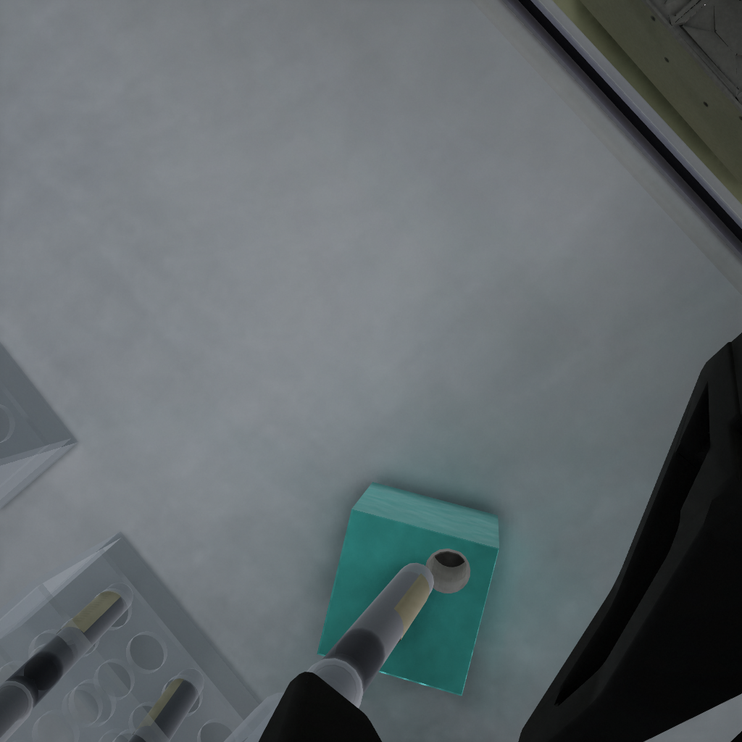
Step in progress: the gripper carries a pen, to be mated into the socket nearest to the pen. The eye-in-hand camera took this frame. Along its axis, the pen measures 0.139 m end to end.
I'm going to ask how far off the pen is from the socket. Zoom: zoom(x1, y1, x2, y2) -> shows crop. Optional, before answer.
zoom(340, 510, 480, 650)
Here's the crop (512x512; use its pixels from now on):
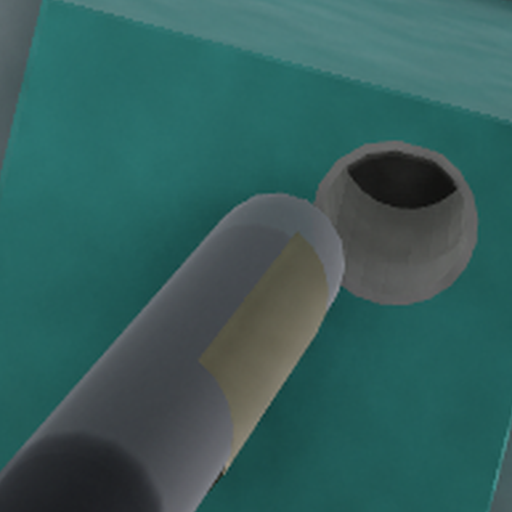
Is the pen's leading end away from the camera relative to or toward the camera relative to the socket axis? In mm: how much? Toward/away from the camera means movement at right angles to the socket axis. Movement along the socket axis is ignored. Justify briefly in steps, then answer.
Leading end at (285, 250), socket at (393, 221)
Gap along the axis ≈ 2.6 mm
Pushed straight in, it lands at (287, 241)
Its miss has a component of 45.9 px away from the camera
Scale that way ≈ 13.46 px/mm
Offset = 45.9 / 13.46 = 3.4 mm
Answer: away, 3.4 mm
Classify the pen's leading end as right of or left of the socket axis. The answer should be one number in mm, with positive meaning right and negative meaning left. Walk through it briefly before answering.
Leading end at (285, 250), socket at (393, 221)
Gap along the axis ≈ 2.6 mm
Pushed straight in, it lands at (287, 241)
Its miss has a component of 97.7 px left
Scale that way ≈ 13.82 px/mm
Offset = 97.7 / 13.82 = 7.1 mm
Answer: -7.1
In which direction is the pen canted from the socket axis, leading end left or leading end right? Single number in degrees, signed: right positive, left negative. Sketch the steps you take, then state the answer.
Leading end at (285, 250)
50 mm back along its center line: (125, 458)
If it were straight, that would be at (213, 494)
The difference has a component of 93.8 px left
At about 17.55 px/mm, that's 93.8 / 17.55 = 5.3 mm
Its back end leans asin(5.3 / 50) = 6° that way, so its leading end points right
Answer: 6
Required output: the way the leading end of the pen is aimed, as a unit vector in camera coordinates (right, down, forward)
[0.23, -0.01, 0.97]
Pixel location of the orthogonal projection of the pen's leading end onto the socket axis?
(391, 231)
